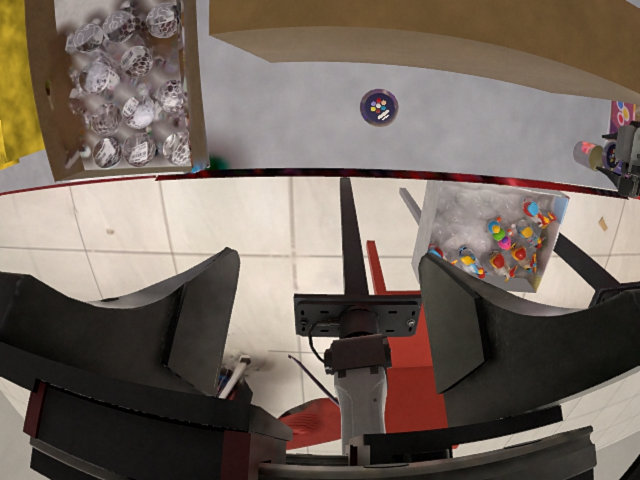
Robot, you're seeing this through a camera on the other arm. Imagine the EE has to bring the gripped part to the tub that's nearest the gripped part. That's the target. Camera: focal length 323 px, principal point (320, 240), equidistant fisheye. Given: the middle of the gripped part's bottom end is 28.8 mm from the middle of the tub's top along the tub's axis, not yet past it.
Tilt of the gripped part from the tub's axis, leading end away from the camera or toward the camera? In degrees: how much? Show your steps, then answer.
If it were straight, the gripped part would be seen about 48° from end-on
It's seen about 53° from end-on
Its back end leans 53 - 48 = 5° away from the camera, so its leading end points toward the camera
So: Toward, 5°
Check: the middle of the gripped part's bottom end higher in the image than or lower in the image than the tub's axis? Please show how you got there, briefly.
Leading end at (610, 155), tub at (597, 158)
Gap along the axis ≈ 28.8 mm
Pushed straight on, it lands at (599, 151)
Its miss has a component of 7.3 px up in the image
Scale that way ≈ 0.61 px/mm
Offset = 7.3 / 0.61 = 12.0 mm
So: Higher
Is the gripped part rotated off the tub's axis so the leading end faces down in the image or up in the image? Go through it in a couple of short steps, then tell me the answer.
Leading end at (610, 155)
10 mm back along its center line: (615, 156)
If it were straight, that would be at (615, 157)
The difference has a component of 0.5 px up in the image
At about 0.65 px/mm, that's 0.5 / 0.65 = 0.8 mm
Its back end leans asin(0.8 / 10) = 5° that way, so its leading end points down in the image
So: Down
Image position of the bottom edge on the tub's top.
(595, 166)
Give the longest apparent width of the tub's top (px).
17 px
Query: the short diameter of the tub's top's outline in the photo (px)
11 px
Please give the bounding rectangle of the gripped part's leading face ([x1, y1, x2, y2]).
[601, 139, 619, 171]
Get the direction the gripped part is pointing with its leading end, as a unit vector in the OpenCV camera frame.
[-0.03, -0.36, 0.93]
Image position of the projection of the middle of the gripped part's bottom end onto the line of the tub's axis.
(609, 163)
